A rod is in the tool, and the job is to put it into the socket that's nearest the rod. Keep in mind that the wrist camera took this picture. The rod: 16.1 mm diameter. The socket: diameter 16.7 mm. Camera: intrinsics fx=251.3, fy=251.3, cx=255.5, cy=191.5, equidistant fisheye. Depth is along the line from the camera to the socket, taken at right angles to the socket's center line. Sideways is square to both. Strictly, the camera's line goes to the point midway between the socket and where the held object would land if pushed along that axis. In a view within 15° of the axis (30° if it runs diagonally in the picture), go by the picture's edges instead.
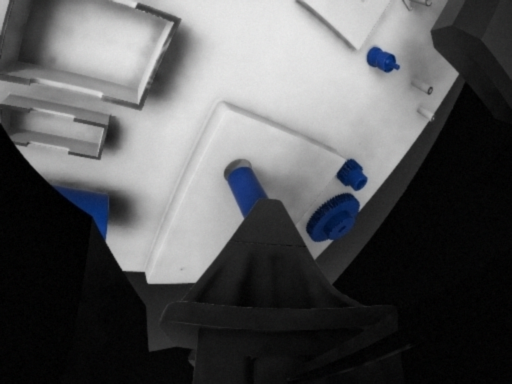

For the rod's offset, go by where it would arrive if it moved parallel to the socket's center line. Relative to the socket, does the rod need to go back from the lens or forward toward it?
Forward toward the lens, 3 mm.
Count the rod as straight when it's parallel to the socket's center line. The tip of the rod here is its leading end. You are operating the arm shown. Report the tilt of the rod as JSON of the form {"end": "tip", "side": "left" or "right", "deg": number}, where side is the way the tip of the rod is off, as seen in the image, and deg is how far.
{"end": "tip", "side": "right", "deg": 3}
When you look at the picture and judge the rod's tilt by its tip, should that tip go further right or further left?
The tip should go further left.
